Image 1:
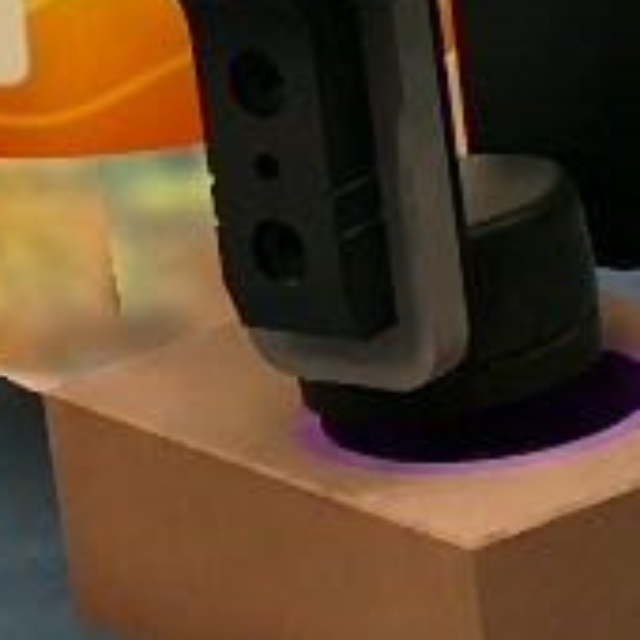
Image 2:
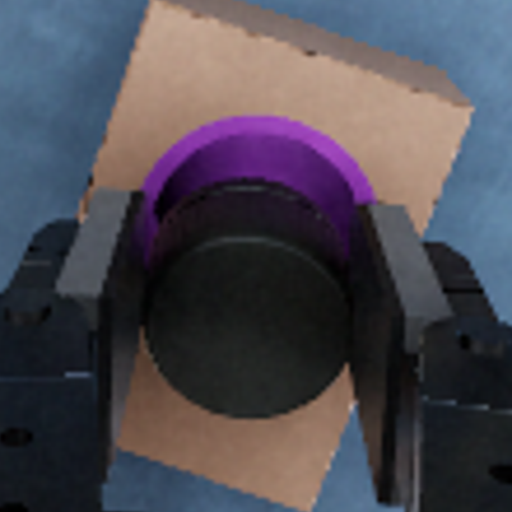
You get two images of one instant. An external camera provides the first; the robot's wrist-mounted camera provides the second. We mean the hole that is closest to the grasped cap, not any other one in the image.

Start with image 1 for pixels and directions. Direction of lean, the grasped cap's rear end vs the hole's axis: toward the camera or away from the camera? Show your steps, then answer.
Leading end at (454, 372)
10 mm back along its center line: (433, 271)
If it were straight, that would be at (441, 271)
The difference has a component of 1.7 px away from the camera
At about 3.49 px/mm, that's 1.7 / 3.49 = 0.5 mm
Its rear end leans asin(0.5 / 10) = 3° that way, so its leading end points toward the camera
Answer: Away
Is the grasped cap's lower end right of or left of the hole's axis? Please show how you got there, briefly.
Leading end at (454, 372), hole at (487, 402)
Gap along the axis ≈ 1.9 mm
Pushed straight in, it lands at (456, 392)
Its miss has a component of 28.7 px left
Scale that way ≈ 10.74 px/mm
Offset = 28.7 / 10.74 = 2.7 mm
Answer: Left
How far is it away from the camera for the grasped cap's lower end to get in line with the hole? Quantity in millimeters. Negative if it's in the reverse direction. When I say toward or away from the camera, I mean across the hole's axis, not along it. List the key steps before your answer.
Image 1: leading end at (454, 372), hole at (487, 402)
Image 2: leading end at (246, 267), hole at (256, 234)
Let g be the gap along the axis, d the offset away from image 1's camera, and s the offset to the right in image 1
s ≈ -2.7 mm
In image 1 it looks 3.1 mm out along the axis: 0.94 g + 0.34 d = 3.1
In image 2 it looks -1.8 mm across the axis (right is positive): -0.85 d - 0.53 s = -1.8
Solving: g = 1.9 mm, d = 3.8 mm
Answer: -3.8
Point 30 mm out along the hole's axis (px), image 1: (447, 97)
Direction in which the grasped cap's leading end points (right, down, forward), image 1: [0.20, 0.94, 0.27]
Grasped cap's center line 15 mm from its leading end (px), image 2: (249, 322)
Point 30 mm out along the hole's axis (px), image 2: (263, 328)
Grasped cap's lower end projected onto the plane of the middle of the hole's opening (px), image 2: (246, 262)
